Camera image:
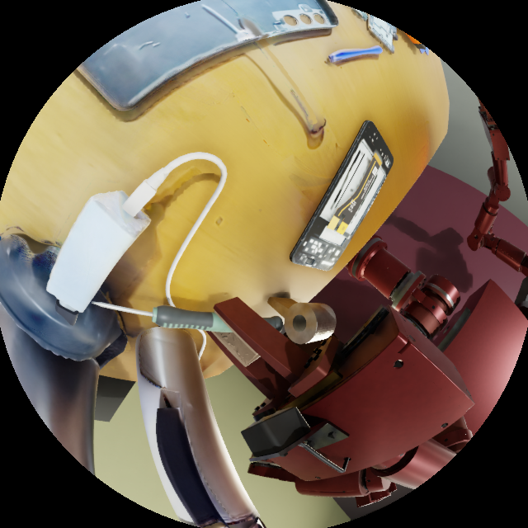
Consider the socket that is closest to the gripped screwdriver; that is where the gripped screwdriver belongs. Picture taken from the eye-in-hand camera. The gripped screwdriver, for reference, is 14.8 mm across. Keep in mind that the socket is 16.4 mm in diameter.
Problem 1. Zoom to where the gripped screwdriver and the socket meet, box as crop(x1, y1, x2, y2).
crop(230, 260, 330, 360)
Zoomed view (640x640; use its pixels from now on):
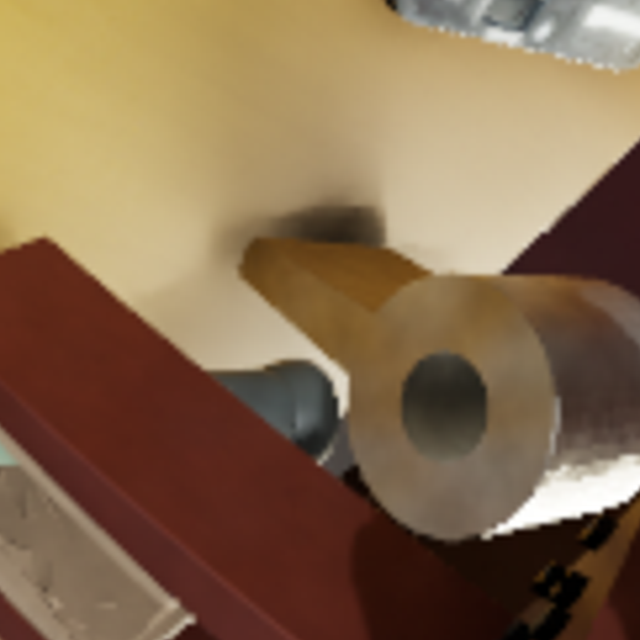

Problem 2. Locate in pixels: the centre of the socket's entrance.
[443, 407]

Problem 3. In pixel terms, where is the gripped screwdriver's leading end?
[311, 415]

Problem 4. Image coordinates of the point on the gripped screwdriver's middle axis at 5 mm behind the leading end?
[282, 415]

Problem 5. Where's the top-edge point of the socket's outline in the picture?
[439, 351]

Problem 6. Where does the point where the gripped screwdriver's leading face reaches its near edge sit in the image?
[348, 413]

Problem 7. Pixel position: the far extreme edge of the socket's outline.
[400, 410]

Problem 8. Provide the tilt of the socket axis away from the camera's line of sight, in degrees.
39.1

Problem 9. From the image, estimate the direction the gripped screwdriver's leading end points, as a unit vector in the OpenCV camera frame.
[0.78, 0.22, 0.58]

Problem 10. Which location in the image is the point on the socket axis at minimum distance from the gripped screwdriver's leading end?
[312, 415]

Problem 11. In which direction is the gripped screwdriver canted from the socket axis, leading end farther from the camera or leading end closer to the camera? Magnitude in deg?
1.6° closer

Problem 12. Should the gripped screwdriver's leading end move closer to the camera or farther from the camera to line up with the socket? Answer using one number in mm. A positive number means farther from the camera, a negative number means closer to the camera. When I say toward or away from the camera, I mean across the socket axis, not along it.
0

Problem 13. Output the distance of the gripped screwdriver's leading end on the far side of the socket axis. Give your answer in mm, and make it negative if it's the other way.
0
